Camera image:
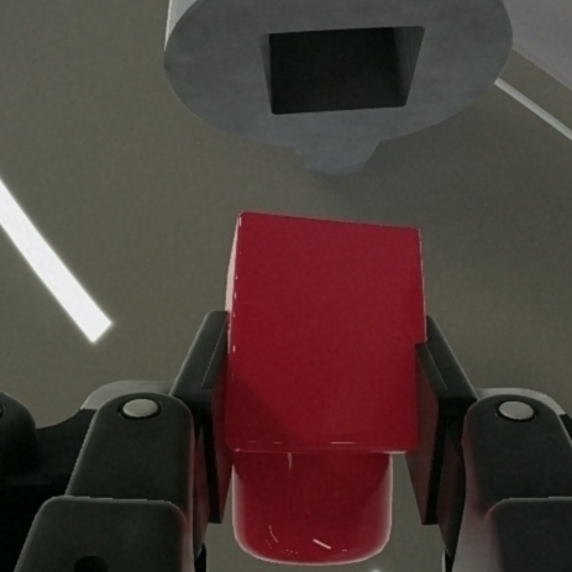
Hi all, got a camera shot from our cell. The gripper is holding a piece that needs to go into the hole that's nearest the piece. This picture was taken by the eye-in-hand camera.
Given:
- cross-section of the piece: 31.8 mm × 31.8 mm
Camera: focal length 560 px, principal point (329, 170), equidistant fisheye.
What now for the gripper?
Swing the piece's back end 4.4° right and 7.1° away from the camera, pivoting on its leading end. Roll it 12.6° counterclockwise, as seen from its back end. Move the piece 8.5 mm right. Then slide it straight in.
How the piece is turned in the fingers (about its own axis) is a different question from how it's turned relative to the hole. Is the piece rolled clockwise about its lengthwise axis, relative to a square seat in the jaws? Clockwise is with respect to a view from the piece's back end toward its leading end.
Yes
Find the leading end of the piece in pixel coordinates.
(314, 252)
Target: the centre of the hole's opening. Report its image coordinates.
(340, 74)
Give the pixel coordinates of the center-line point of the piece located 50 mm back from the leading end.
(311, 519)
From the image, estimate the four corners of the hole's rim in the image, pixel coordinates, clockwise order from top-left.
(258, 34), (426, 25), (405, 106), (271, 115)
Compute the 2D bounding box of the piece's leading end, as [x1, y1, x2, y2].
[227, 209, 422, 283]
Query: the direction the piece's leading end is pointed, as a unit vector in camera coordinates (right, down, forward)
[0.00, -0.87, 0.50]
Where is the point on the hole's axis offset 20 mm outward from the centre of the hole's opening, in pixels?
(349, 156)
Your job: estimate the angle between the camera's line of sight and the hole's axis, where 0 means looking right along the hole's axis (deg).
57.6°
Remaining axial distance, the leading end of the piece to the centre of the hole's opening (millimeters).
39.8 mm
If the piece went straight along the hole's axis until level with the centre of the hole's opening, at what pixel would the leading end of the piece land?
(302, 77)
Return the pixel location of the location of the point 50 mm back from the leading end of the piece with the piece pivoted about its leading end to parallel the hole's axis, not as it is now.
(335, 513)
